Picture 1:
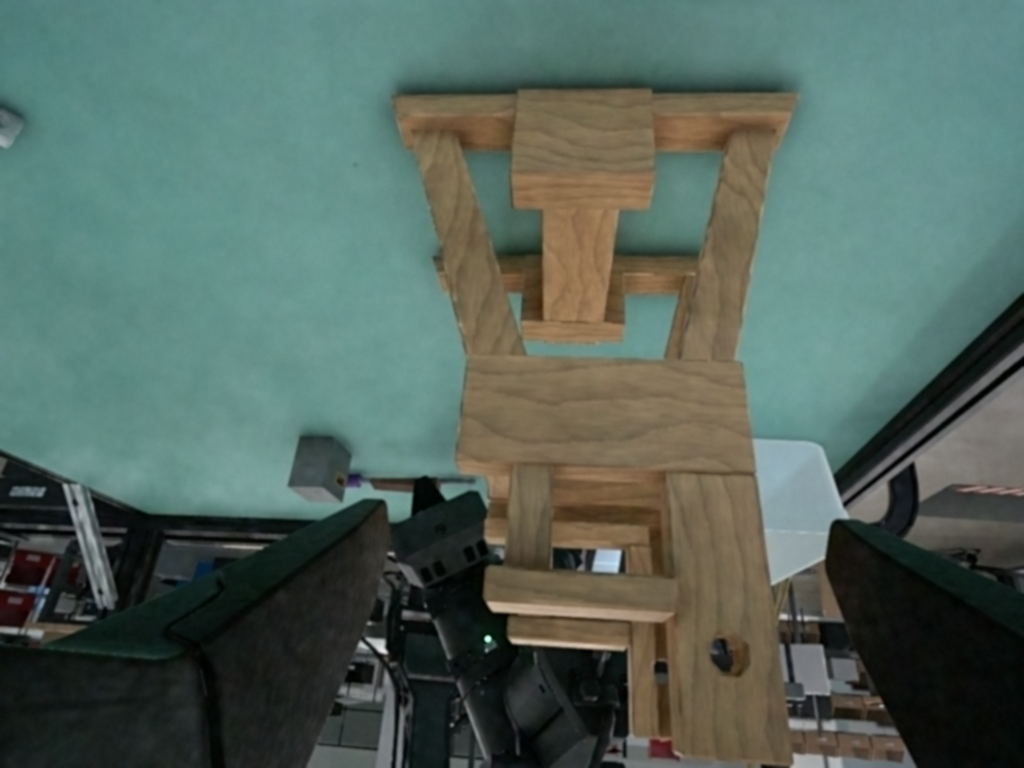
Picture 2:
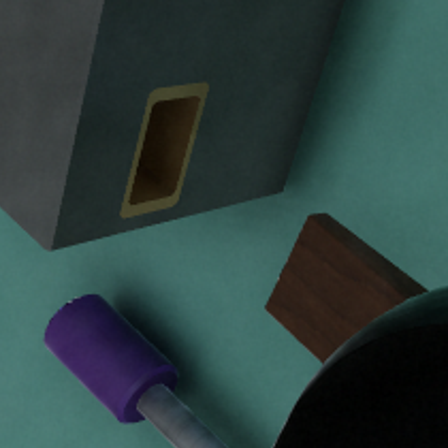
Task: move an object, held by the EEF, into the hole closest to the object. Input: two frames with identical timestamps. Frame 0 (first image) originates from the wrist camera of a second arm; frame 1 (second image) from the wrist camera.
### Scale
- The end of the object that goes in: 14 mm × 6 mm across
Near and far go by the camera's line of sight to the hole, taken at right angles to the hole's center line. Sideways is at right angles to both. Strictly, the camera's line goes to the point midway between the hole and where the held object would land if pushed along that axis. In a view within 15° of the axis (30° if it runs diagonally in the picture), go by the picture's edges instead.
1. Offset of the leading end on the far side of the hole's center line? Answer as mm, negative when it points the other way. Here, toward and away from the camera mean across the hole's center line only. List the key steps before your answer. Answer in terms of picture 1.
Picture 1: leading end at (371, 484), hole at (340, 480)
Picture 2: leading end at (293, 260), hole at (164, 150)
Let g be the gap along the axis, d the offset away from picture 1's camera, and s the offset downward in picture 1
s ≈ 2.1 mm
In picture 1 it looks 24.0 mm out along the axis: 0.92 g + 0.39 d = 24.0
In picture 2 it looks 0.3 mm across the axis (down is positive): 0.56 d + 0.83 s = 0.3
Solving: g = 27.2 mm, d = -2.6 mm
Answer: -2.6
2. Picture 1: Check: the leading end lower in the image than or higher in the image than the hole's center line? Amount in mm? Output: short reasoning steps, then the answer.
Leading end at (371, 484), hole at (340, 480)
Gap along the axis ≈ 27.3 mm
Pushed straight in, it lands at (338, 483)
Its miss has a component of 2.7 px toward the bottom of the picture
Scale that way ≈ 1.27 px/mm
Offset = 2.7 / 1.27 = 2.1 mm
Answer: Lower, 2.1 mm
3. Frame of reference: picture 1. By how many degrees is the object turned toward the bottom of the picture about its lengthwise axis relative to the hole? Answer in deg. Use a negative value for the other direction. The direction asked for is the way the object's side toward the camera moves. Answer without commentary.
-9
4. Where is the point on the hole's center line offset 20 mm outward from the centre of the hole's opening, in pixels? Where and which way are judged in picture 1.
(364, 481)
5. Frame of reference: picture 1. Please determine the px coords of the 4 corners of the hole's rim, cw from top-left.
(337, 472), (345, 479), (343, 488), (335, 482)
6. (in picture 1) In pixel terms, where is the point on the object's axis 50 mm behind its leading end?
(433, 485)
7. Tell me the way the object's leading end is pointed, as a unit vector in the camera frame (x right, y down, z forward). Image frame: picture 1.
[-0.99, -0.01, 0.12]
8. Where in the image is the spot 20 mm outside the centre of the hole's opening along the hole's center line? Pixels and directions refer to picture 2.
(265, 234)
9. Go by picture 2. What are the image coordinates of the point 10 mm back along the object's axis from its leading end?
(351, 309)
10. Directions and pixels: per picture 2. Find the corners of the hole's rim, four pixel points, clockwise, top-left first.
(153, 102), (201, 95), (174, 195), (127, 206)
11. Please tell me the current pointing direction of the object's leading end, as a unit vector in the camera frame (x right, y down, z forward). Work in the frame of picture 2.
[-0.74, -0.56, 0.38]
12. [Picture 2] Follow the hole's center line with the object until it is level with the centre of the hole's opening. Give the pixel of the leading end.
(149, 141)
